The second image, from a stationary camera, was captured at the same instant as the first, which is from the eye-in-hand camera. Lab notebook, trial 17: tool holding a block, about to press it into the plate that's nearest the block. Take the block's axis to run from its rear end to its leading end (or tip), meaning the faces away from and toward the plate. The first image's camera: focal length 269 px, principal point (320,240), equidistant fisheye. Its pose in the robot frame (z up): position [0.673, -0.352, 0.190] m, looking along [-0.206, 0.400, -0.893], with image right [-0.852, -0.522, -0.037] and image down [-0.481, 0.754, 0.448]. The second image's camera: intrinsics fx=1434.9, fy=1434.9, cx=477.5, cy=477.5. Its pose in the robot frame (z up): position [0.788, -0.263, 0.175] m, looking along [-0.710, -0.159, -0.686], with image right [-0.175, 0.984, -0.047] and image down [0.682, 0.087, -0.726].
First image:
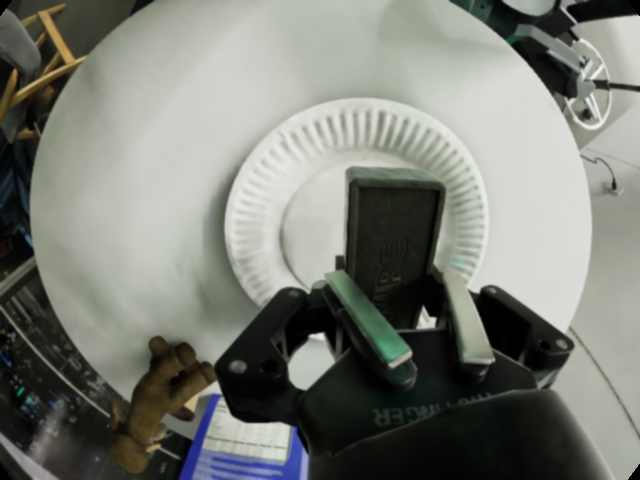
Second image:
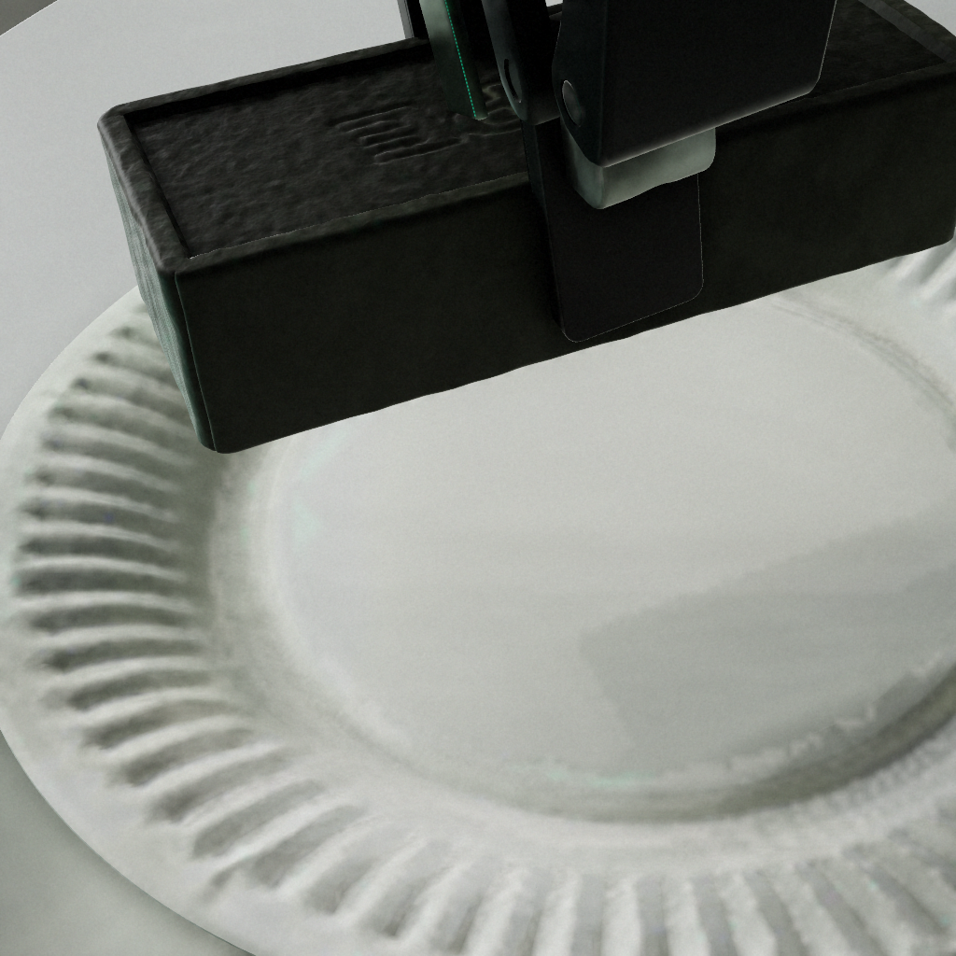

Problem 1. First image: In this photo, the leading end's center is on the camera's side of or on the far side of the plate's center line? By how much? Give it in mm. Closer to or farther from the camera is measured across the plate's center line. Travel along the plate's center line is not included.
9.9 mm to the camera's side

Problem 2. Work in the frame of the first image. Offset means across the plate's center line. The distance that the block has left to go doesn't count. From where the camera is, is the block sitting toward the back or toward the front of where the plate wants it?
front

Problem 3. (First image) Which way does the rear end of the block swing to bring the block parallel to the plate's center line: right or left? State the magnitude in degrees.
0.1° left

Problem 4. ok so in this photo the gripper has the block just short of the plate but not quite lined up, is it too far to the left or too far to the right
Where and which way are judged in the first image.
too far to the right

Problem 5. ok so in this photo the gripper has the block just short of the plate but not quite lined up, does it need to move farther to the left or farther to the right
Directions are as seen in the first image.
farther to the left

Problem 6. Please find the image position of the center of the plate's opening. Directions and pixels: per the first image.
(368,246)

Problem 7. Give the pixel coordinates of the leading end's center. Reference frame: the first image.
(379,261)

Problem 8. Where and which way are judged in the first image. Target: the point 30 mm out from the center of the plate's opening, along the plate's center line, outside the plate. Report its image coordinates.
(373,266)

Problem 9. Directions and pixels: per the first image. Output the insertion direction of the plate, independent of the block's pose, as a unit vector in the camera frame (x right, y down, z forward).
[0.04, -0.45, 0.89]

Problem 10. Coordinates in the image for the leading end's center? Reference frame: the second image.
(546,261)

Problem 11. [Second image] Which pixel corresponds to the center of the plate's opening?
(605,435)

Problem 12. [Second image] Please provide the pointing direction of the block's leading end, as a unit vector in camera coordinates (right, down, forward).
[0.05, 0.73, 0.69]

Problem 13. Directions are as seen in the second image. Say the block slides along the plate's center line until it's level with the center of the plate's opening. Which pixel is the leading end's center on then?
(549,448)

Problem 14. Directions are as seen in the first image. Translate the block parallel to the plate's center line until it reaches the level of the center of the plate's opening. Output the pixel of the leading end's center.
(371,234)
